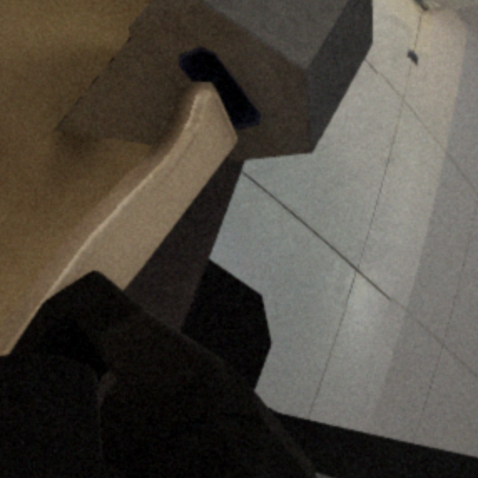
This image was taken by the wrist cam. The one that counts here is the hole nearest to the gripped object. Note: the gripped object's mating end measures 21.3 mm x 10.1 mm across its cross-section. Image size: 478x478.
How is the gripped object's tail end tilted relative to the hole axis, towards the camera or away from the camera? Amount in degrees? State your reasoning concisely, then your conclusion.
If it were straight, the gripped object would be seen about 54° from end-on
It's seen about 57° from end-on
Its tail end leans 57 - 54 = 3° away from the camera, so its leading end points towards the camera
=> 3 degrees away

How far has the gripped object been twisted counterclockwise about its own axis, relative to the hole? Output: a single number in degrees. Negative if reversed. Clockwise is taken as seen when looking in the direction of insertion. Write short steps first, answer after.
Across its leading end, its midline runs from [202, 77] to [229, 137]
Matched to the hole, that would run from [194, 78] to [237, 138]
So it's rolled about 17° clockwise
=> -17

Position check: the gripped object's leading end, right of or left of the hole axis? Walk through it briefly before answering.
Leading end at [216, 108], hole at [219, 89]
Gap along the axis ≈ 5.4 mm
Pushed straight in, it lands at [226, 94]
Its miss has a component of 8.2 px right
Scale that way ≈ 4.01 px/mm
Offset = 8.2 / 4.01 = 2.0 mm
=> right

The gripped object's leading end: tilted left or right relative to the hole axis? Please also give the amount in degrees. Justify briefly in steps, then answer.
Leading end at [216, 108]
50 mm back along its center line: [94, 258]
If it were straight, that would be at [107, 264]
The difference has a component of 14.1 px left
At about 4.59 px/mm, that's 14.1 / 4.59 = 3.1 mm
Its tail end leans asin(3.1 / 50) = 4° that way, so its leading end points right
=> 4 degrees right

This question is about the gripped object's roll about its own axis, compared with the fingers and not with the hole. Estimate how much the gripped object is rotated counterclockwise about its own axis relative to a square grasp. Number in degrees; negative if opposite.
-15

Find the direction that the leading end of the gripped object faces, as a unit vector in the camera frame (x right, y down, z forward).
[0.62, -0.75, 0.26]

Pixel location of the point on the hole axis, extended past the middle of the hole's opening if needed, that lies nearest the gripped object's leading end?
[209, 104]
